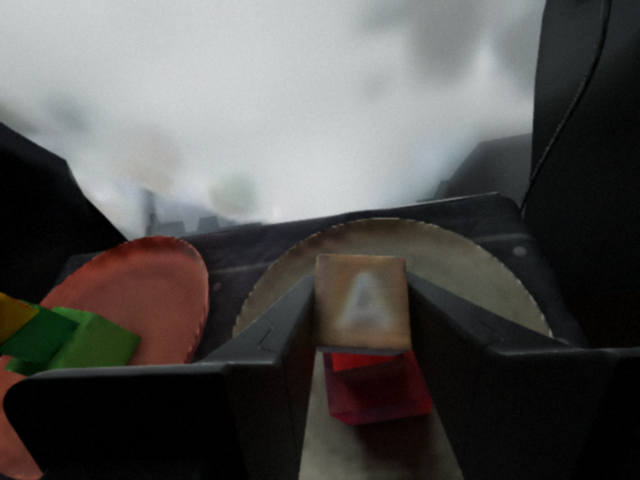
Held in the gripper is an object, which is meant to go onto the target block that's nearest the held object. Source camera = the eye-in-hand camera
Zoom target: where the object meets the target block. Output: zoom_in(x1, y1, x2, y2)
zoom_in(230, 190, 420, 380)
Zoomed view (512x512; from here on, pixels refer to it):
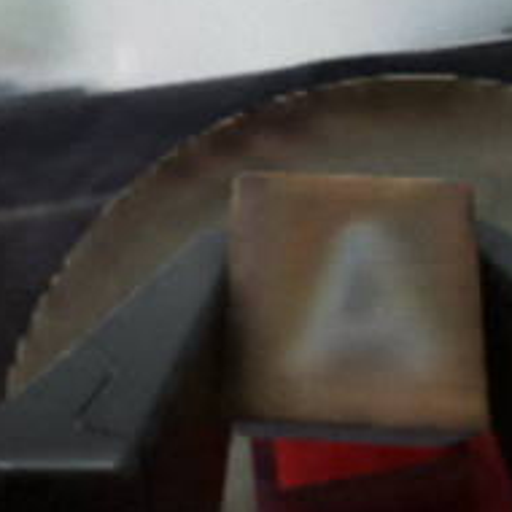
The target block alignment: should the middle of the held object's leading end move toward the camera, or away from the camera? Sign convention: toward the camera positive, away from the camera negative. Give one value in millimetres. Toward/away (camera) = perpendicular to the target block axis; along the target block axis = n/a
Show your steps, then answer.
Leading end at [338, 337], target block at [354, 378]
Gap along the axis ≈ 16.9 mm
Pushed straight on, it lands at [355, 378]
Its miss has a component of 0.2 px toward the camera
Scale that way ≈ 5.97 px/mm
Offset = 0.2 / 5.97 = 0.0 mm
Final answer: 0.0
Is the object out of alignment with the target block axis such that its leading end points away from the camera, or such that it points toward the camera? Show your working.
Leading end at [338, 337]
20 mm back along its center line: [347, 308]
If it were straight, that would be at [314, 275]
The difference has a component of 39.8 px toward the camera
At about 7.16 px/mm, that's 39.8 / 7.16 = 5.6 mm
Its rear end leans asin(5.6 / 20) = 16° that way, so its leading end points away from the camera
Final answer: away
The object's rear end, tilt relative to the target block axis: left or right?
right
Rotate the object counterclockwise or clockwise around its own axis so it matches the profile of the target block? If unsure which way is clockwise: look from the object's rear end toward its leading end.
counterclockwise
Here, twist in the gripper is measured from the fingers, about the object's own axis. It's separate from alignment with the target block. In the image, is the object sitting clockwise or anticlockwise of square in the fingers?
clockwise
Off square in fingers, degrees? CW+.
+5°
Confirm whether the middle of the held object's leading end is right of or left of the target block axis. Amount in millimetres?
0.1 mm right
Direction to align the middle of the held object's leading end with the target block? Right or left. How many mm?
0.1 mm left
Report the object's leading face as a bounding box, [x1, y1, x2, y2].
[234, 238, 443, 448]
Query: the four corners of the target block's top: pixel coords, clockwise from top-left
[256, 314], [421, 278], [472, 454], [278, 491]
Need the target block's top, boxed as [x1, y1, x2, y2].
[256, 278, 472, 491]
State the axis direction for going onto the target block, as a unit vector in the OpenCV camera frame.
[0.25, 0.60, 0.76]
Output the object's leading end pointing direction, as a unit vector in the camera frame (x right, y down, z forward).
[0.06, 0.42, 0.91]
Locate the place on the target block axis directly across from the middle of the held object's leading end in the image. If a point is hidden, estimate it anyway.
[337, 337]
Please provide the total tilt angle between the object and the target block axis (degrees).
18
